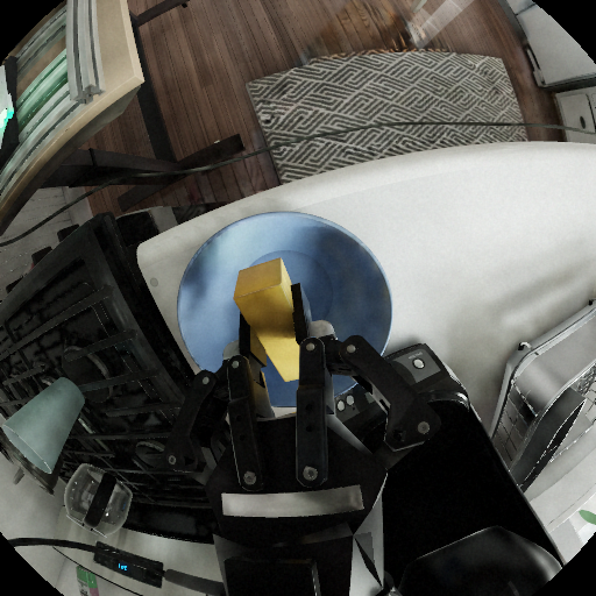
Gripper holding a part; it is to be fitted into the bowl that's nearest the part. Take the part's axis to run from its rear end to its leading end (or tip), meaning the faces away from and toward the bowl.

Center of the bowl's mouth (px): x=284, y=328
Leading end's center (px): x=282, y=312
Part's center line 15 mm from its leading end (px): x=282, y=328
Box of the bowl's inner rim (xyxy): [179, 216, 390, 405]
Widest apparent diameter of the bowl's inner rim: 211 px
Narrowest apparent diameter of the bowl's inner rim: 189 px
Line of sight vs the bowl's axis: 29°
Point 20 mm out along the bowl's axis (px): x=283, y=342
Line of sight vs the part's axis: 41°
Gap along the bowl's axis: 12.5 mm
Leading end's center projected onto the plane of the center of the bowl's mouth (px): x=282, y=305
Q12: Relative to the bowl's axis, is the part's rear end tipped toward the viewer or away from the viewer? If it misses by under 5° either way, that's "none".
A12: Away
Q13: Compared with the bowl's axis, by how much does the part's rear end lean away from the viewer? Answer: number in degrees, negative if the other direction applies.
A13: 16
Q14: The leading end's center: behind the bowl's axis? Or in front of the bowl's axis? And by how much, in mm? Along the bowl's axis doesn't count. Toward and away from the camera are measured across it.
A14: 19.0 mm in front
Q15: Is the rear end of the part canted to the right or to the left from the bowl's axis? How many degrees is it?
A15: 4° right
